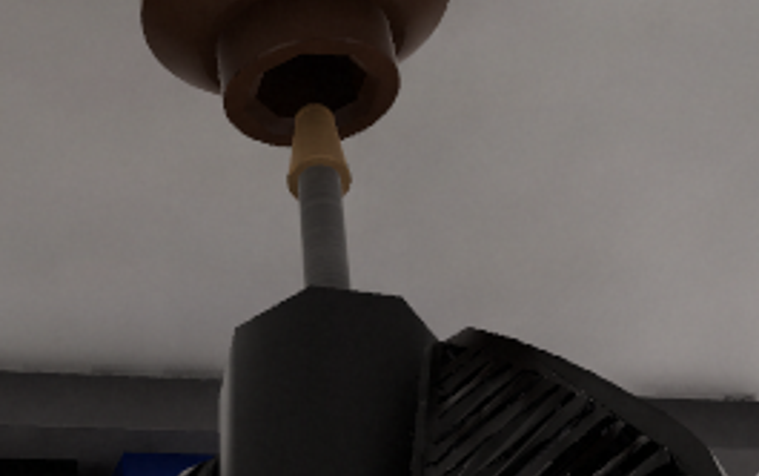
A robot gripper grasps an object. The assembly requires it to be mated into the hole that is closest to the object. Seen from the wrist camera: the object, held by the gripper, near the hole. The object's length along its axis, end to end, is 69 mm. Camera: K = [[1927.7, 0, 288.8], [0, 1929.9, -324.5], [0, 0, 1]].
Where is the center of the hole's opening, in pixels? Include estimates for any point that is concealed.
(312, 95)
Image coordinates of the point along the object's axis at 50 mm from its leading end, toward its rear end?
(338, 423)
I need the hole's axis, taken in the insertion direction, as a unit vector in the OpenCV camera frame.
[-0.13, -0.66, 0.74]
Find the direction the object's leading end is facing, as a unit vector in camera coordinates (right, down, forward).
[-0.04, -0.40, 0.91]
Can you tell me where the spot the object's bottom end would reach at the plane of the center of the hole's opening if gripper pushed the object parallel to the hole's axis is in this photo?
(310, 93)
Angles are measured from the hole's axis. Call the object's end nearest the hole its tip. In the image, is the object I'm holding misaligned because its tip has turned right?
Yes
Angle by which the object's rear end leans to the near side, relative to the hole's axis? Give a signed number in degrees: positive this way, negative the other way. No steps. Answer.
18
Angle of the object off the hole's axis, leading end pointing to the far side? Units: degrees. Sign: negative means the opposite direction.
18
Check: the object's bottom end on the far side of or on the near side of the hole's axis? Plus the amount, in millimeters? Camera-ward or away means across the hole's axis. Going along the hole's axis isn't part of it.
0 mm
